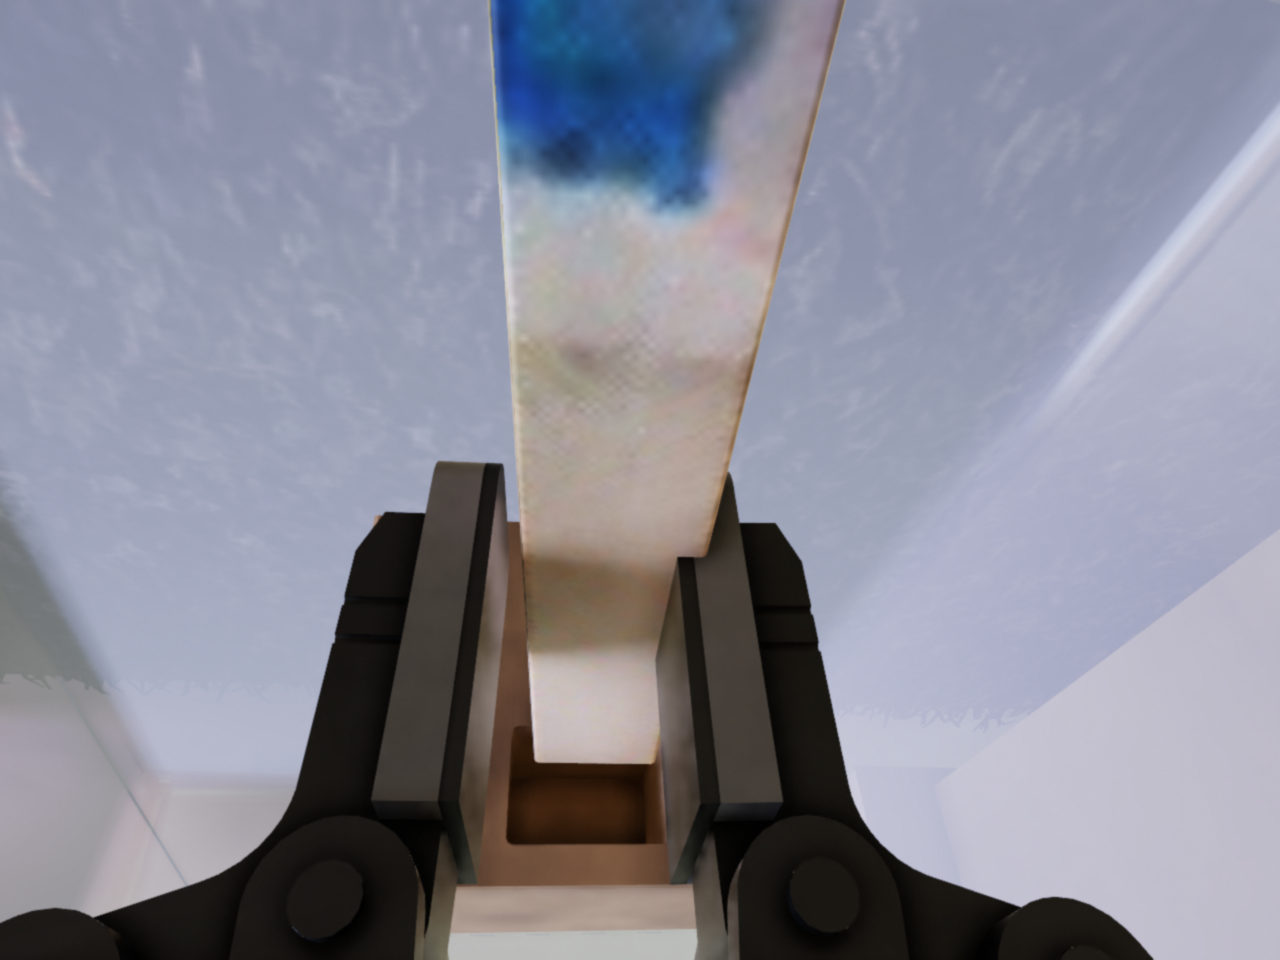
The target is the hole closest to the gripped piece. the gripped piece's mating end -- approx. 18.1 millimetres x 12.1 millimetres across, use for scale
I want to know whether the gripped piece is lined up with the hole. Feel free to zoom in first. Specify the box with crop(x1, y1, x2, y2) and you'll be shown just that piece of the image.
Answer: crop(320, 420, 860, 960)
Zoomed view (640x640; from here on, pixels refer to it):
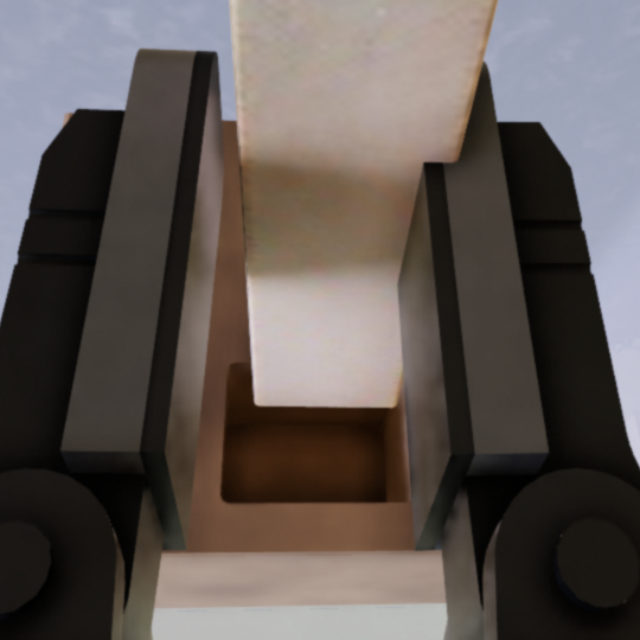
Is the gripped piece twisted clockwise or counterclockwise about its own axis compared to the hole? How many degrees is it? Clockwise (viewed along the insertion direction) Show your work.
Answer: Across its leading end, its midline runs from x=256, y=361 to x=395, y=364
Matched to the hole, that would run from x=256, y=363 to x=395, y=362
So it's rolled about 2° clockwise
So: clockwise, 2 degrees
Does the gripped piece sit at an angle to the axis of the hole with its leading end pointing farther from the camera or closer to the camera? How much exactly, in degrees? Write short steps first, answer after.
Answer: Leading end at x=326, y=362
50 mm back along its center line: x=348, y=143
If it were straight, that would be at x=379, y=134
The difference has a component of 15.6 px closer to the camera
At about 8.84 px/mm, that's 15.6 / 8.84 = 1.8 mm
Its back end leans asin(1.8 / 50) = 2° that way, so its leading end points farther from the camera
So: farther, 2 degrees
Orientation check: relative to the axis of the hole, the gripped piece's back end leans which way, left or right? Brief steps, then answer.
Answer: Leading end at x=326, y=362
50 mm back along its center line: x=348, y=143
If it were straight, that would be at x=379, y=134
The difference has a component of 28.0 px left
At about 11.01 px/mm, that's 28.0 / 11.01 = 2.5 mm
Its back end leans asin(2.5 / 50) = 3° that way, so its leading end points right
So: left
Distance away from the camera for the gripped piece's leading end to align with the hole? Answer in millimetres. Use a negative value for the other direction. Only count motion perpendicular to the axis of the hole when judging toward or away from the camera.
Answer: -8.0
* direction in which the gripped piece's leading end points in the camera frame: [-0.08, 0.62, 0.78]
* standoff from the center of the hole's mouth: 2.0 mm
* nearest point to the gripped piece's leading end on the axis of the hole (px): x=319, y=424
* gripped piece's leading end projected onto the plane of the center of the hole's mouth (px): x=325, y=369
